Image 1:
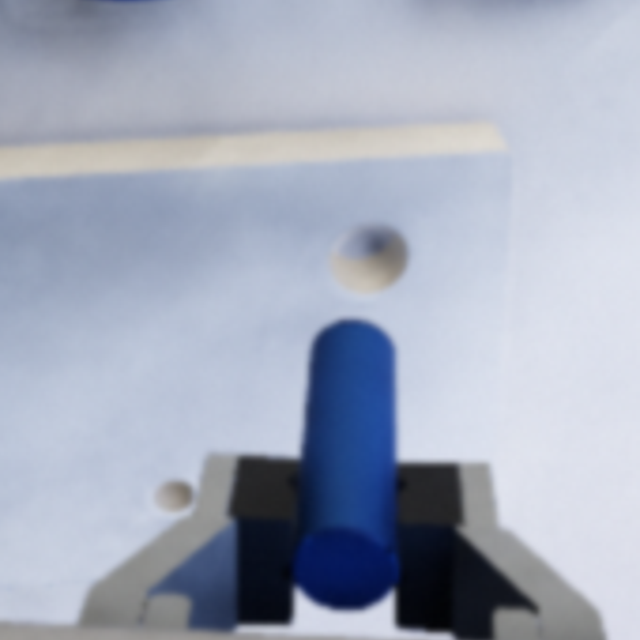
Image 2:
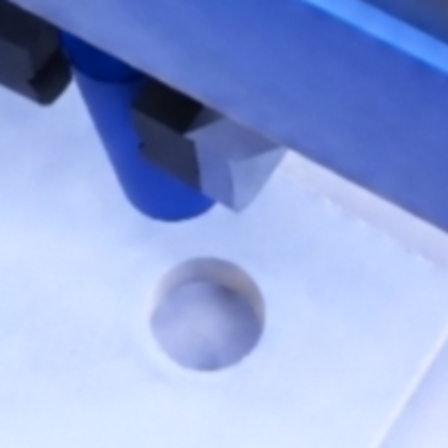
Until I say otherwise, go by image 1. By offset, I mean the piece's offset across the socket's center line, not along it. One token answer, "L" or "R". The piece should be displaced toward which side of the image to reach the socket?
R
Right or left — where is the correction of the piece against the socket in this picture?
Right
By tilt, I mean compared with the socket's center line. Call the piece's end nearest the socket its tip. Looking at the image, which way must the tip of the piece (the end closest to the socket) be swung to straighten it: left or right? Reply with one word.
left
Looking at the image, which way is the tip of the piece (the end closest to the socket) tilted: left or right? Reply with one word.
right
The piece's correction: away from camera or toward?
Away from the camera.
